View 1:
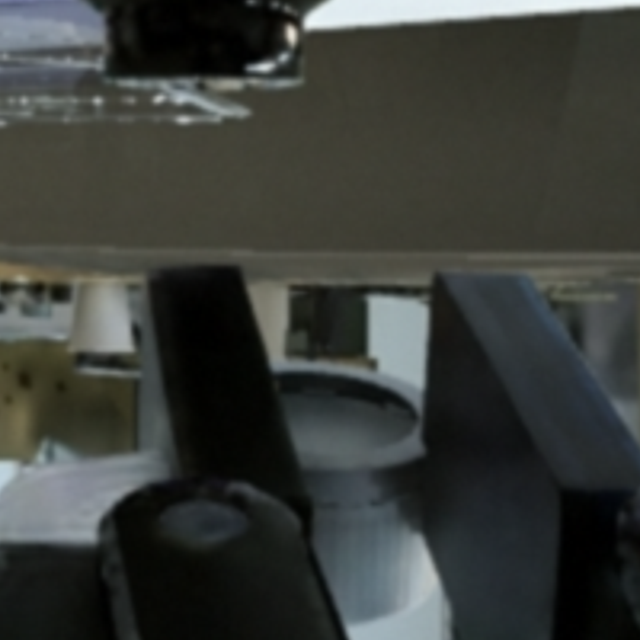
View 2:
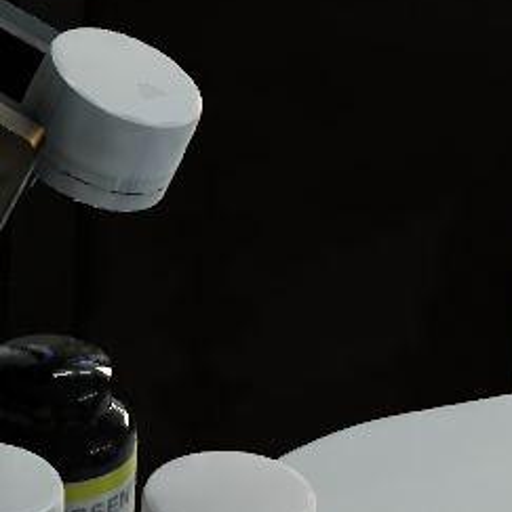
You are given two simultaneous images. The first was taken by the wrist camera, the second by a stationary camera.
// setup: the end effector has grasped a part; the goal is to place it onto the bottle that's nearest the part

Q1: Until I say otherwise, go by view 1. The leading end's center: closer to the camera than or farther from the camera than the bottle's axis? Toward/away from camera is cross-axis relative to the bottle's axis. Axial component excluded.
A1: farther

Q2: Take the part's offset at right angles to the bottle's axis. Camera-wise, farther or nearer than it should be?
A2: Farther

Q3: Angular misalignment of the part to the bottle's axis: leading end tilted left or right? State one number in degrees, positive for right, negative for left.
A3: 2

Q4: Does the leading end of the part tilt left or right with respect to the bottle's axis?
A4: right

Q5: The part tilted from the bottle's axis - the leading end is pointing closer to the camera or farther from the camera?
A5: closer

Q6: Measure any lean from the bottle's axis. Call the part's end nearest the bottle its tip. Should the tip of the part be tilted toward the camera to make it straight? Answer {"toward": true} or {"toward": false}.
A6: {"toward": false}

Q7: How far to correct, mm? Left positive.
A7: 8.9 mm

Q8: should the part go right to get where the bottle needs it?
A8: no

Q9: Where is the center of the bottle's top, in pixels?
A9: (203, 80)

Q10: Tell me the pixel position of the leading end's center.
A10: (314, 410)

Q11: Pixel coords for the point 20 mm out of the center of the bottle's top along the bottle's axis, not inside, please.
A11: (202, 332)

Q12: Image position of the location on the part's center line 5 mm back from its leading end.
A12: (311, 468)

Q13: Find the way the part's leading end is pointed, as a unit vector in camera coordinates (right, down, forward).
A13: [0.01, -0.97, -0.24]

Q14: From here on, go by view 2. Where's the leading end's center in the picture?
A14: (87, 159)

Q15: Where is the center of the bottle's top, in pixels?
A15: (49, 364)

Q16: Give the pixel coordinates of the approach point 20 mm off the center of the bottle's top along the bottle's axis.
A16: (54, 230)

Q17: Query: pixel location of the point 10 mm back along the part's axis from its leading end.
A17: (116, 99)

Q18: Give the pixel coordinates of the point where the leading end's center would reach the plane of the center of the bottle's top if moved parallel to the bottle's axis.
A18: (80, 334)

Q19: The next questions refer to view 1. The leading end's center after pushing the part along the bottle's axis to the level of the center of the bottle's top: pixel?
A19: (314, 84)
